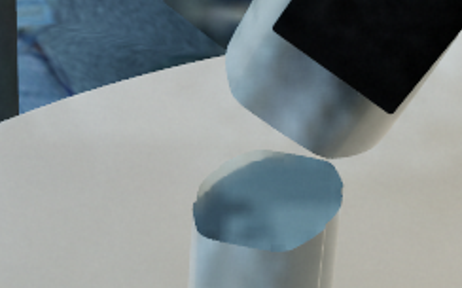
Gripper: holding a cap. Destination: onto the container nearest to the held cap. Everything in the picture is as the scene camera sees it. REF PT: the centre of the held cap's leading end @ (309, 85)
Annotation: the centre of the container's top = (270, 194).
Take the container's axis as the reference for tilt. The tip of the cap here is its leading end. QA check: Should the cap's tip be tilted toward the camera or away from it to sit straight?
The tip should be tilted 3° toward the camera.
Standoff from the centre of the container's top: 20.9 mm
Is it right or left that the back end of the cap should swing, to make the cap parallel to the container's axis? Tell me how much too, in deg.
26 deg left
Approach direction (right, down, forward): [-0.06, 0.88, 0.48]
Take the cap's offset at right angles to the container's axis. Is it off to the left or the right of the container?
right
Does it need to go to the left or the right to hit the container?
left
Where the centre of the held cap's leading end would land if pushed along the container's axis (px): (298, 195)
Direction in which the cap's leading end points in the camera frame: [-0.48, 0.72, 0.49]
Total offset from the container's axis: 5.0 mm
